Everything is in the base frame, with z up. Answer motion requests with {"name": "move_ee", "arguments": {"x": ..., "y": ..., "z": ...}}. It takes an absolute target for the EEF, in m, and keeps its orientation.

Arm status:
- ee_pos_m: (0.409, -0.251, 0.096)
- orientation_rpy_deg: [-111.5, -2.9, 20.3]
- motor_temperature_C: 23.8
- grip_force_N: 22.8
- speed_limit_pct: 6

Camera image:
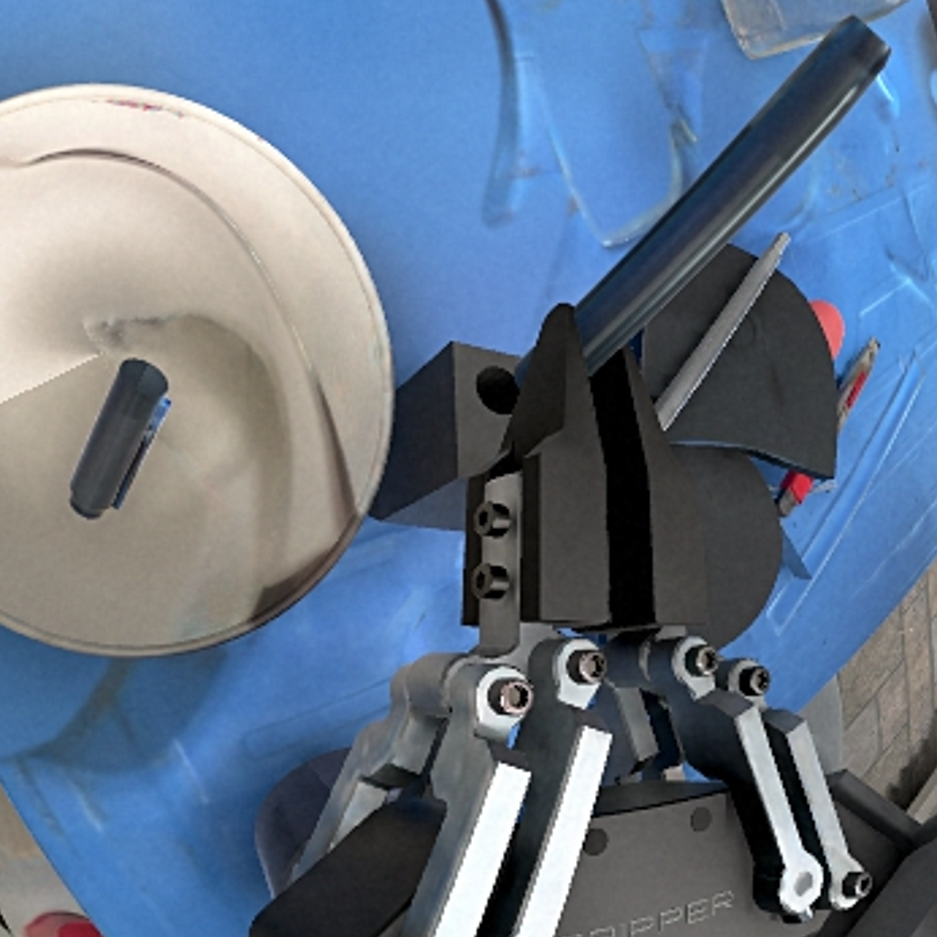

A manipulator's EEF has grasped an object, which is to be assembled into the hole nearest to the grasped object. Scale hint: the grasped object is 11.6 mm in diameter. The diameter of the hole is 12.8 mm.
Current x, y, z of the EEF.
(0.409, -0.251, 0.096)
